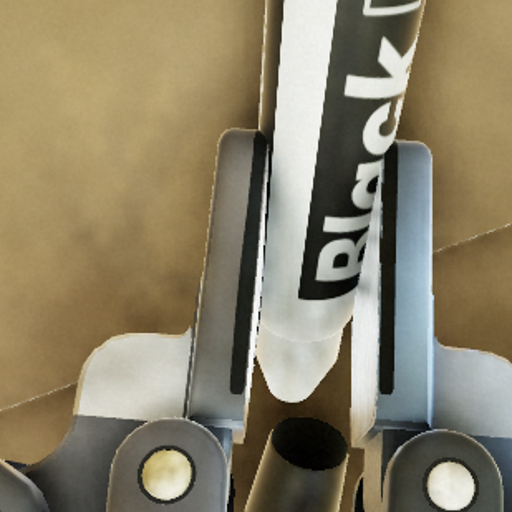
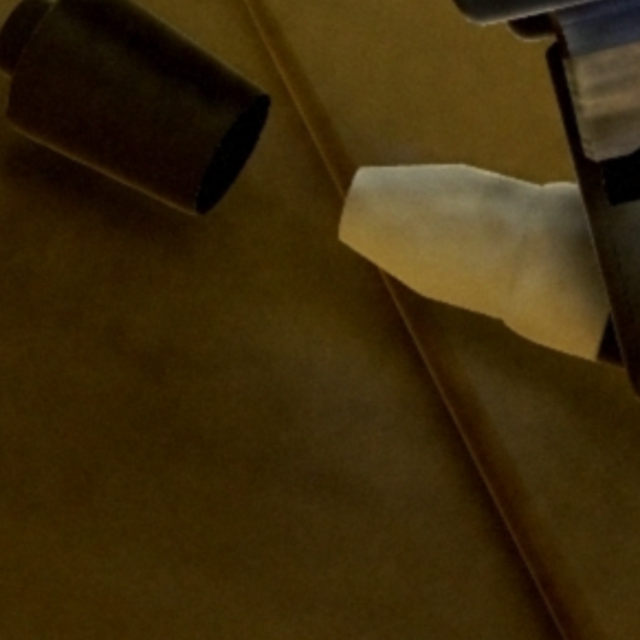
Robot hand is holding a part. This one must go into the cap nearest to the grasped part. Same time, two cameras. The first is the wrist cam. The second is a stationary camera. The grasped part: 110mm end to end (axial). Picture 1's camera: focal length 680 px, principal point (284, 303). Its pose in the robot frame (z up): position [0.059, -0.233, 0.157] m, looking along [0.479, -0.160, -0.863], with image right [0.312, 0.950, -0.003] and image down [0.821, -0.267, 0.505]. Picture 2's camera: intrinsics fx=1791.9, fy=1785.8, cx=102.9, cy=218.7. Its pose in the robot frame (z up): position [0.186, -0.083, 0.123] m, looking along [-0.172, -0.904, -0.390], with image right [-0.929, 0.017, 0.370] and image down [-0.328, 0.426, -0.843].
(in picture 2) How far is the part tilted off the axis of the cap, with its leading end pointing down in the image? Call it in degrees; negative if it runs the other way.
14

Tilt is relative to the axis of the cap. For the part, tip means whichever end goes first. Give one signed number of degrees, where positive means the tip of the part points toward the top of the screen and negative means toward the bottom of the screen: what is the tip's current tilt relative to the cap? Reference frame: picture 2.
-14

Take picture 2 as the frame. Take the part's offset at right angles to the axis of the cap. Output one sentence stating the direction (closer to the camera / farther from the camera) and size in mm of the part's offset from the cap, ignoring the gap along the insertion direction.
The part is 5.6 mm farther from the camera.

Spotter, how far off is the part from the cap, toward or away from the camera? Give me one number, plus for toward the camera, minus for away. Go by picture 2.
-5.6 mm

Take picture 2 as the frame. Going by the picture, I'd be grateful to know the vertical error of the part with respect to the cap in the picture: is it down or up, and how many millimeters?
Up, 1.7 mm

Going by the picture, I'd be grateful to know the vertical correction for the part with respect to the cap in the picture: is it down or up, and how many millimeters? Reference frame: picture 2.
Down, 1.7 mm

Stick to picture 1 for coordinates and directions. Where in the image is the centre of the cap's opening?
(309, 443)

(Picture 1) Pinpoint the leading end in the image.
(290, 384)

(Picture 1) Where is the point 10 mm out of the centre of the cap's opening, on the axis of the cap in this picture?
(319, 402)

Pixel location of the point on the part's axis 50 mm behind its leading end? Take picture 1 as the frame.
(325, 134)

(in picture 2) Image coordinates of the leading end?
(350, 203)

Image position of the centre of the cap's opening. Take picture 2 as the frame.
(230, 153)

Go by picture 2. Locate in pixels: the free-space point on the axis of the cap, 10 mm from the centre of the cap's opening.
(312, 200)

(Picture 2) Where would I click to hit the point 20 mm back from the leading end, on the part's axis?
(536, 257)

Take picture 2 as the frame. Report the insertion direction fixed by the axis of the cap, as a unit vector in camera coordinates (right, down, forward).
[-0.82, -0.50, 0.27]

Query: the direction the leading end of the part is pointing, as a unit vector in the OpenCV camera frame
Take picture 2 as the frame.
[-0.92, -0.28, 0.28]

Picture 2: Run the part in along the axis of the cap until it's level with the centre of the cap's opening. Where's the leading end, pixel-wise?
(249, 145)

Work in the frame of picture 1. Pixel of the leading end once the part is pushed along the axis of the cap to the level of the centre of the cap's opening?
(278, 438)
